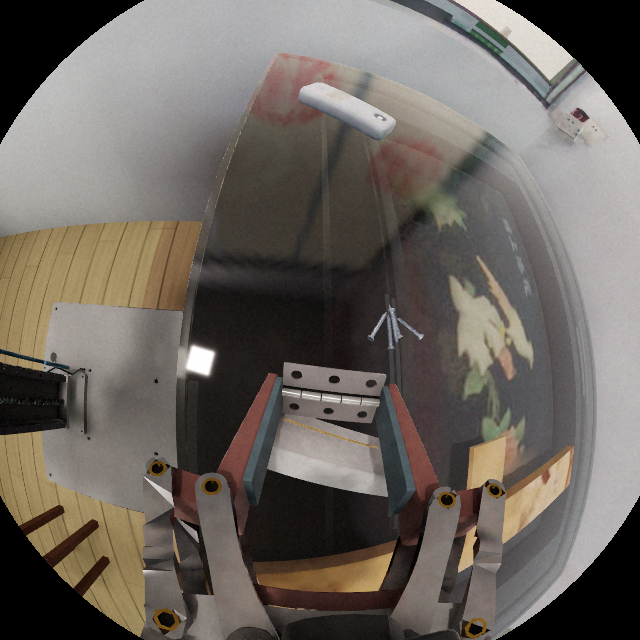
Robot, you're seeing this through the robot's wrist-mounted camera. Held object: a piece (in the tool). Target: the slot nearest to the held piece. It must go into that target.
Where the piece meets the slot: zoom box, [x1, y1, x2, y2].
[190, 290, 400, 500]
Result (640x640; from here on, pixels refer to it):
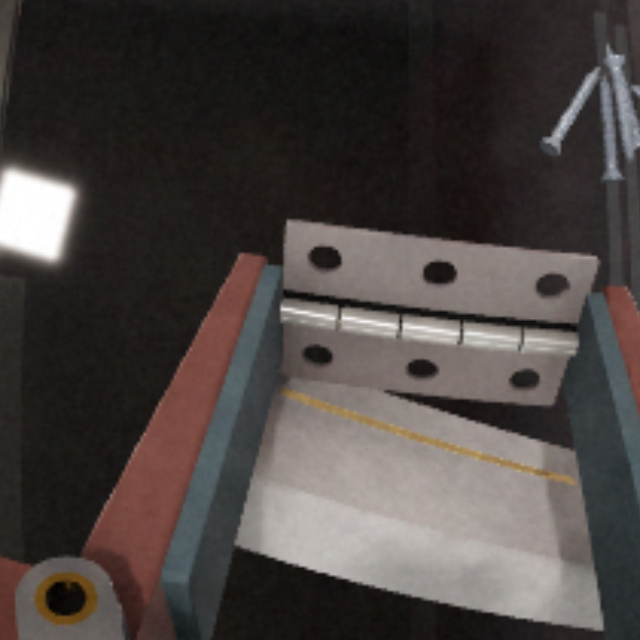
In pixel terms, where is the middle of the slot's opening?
[436, 443]
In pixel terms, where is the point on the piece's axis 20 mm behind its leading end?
[433, 306]
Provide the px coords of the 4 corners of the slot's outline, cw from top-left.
[309, 397], [551, 472], [553, 479], [308, 404]
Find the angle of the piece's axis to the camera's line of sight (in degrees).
45
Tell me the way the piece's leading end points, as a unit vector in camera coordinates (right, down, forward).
[-0.11, 0.91, 0.39]
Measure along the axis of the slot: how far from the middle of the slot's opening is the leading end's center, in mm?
8.7 mm
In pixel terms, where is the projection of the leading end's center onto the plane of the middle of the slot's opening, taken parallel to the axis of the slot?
[397, 426]
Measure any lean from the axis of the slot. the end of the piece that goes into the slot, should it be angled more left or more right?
left
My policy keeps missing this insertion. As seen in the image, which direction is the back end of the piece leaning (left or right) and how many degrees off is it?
Left, 13 degrees
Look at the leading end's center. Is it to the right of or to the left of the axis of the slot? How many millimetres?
7.7 mm left
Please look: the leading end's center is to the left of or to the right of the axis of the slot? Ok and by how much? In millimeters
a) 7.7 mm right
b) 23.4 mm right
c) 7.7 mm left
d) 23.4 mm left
c
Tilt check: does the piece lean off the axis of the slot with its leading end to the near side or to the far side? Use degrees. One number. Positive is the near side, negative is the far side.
-16
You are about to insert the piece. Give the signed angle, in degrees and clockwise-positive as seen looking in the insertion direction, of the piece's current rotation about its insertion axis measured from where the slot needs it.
+3°
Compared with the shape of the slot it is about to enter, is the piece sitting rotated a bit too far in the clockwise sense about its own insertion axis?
Yes
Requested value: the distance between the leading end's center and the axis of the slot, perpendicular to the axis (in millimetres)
7.9
